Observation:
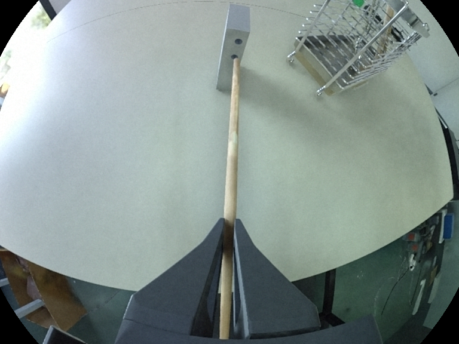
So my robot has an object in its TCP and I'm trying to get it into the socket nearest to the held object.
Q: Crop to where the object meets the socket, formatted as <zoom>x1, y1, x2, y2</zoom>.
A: <zoom>190, 10, 290, 110</zoom>
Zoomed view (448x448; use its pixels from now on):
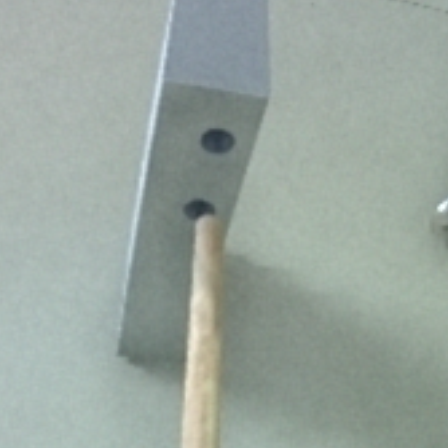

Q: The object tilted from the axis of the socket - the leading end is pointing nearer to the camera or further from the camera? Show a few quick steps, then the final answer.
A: If it were straight, the object would be seen about 43° from end-on
It's seen about 51° from end-on
Its rear end leans 51 - 43 = 8° further from the camera, so its leading end points nearer to the camera
Answer: Nearer

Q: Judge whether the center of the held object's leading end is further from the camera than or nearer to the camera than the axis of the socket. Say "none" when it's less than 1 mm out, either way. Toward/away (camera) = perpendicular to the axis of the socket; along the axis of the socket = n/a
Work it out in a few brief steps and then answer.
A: Leading end at [209, 222], socket at [199, 210]
Gap along the axis ≈ 5.3 mm
Pushed straight in, it lands at [210, 202]
Its miss has a component of 8.4 px nearer to the camera
Scale that way ≈ 4.02 px/mm
Offset = 8.4 / 4.02 = 2.1 mm
Answer: Nearer
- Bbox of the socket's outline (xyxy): [183, 199, 215, 221]
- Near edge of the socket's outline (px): [200, 199]
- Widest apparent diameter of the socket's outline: 33 px
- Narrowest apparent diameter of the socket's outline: 22 px
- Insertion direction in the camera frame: [0.06, -0.98, 0.18]
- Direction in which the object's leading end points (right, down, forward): [0.04, -1.00, 0.05]
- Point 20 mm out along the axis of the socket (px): [193, 290]
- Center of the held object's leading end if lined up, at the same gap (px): [198, 230]
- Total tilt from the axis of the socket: 8°
